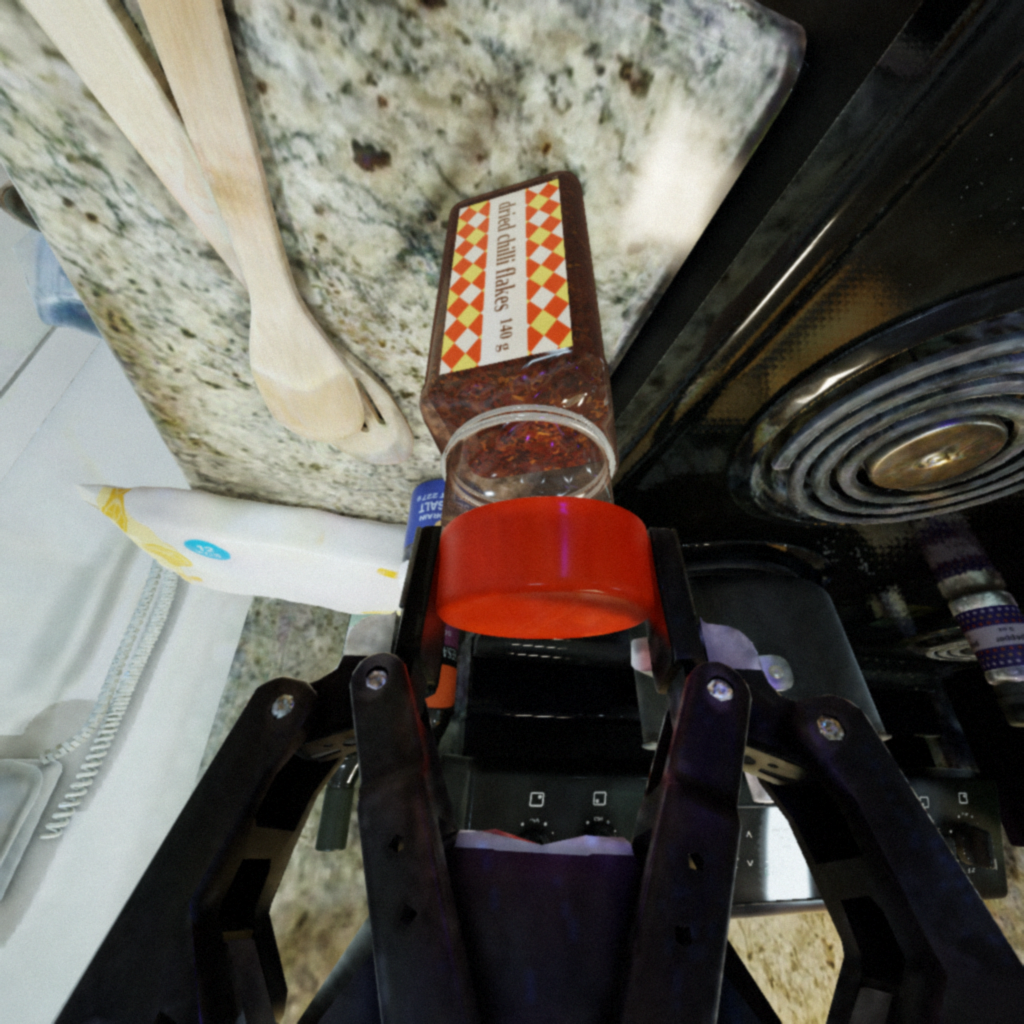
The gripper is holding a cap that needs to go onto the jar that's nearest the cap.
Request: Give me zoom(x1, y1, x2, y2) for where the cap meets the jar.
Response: zoom(370, 360, 750, 740)
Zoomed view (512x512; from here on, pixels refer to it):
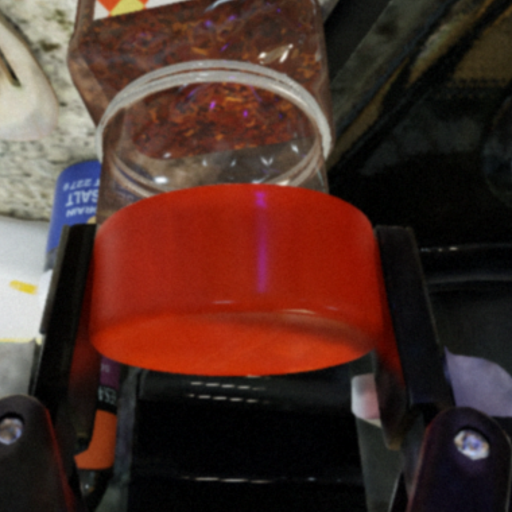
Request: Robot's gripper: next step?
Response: Swing the cap's back end 4° to the near side, pivoting on its leading end. Shift the cap 4.0 mm left and 2.5 mm to the far side. Then guide it straight on.
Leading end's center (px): (231, 244)
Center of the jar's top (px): (212, 231)
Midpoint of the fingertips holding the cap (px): (234, 238)
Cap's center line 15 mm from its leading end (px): (233, 314)
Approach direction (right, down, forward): [0.01, -0.86, 0.51]
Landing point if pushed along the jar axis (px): (231, 225)
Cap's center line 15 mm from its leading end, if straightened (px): (233, 313)
